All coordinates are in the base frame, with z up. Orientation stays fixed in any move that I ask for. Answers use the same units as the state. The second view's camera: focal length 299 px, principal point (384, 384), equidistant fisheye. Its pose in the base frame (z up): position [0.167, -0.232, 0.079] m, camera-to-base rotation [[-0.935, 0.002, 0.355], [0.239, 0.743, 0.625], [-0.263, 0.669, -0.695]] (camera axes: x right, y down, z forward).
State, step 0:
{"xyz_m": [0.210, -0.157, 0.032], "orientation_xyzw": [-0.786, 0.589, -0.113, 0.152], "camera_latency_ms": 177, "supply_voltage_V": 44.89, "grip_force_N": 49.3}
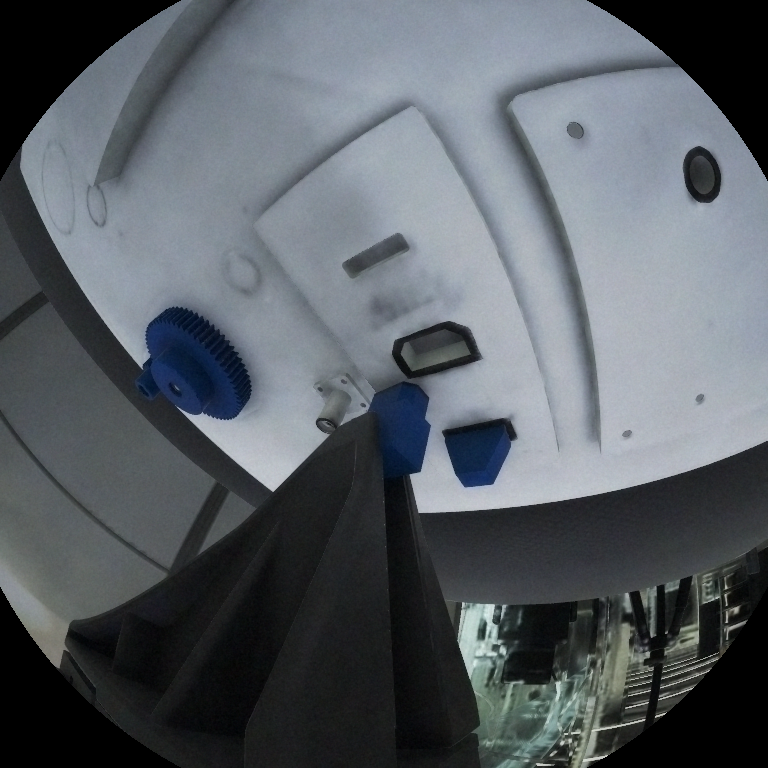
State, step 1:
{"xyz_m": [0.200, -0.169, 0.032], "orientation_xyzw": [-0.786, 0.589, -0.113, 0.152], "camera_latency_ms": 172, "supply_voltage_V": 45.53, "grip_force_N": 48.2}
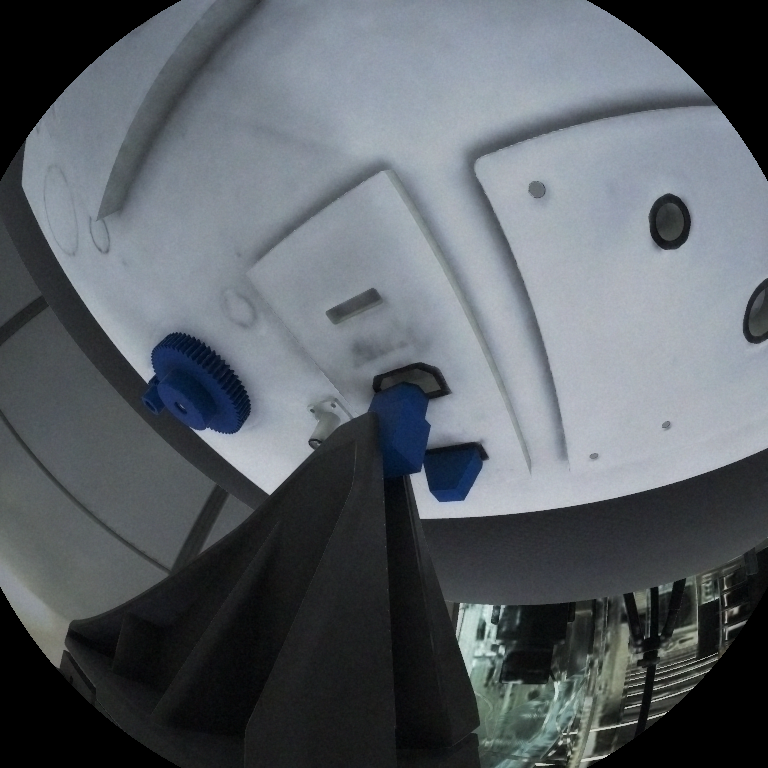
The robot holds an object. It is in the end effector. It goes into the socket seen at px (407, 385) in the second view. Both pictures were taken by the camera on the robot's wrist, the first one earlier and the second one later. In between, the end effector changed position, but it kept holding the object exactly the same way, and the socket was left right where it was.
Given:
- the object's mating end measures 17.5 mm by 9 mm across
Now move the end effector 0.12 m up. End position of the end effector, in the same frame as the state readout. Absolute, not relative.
[0.200, -0.169, 0.152]

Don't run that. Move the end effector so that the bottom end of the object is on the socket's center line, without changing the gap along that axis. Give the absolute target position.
[0.197, -0.172, 0.032]

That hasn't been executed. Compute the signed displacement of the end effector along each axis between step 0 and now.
[-0.010, -0.012, 0.000]
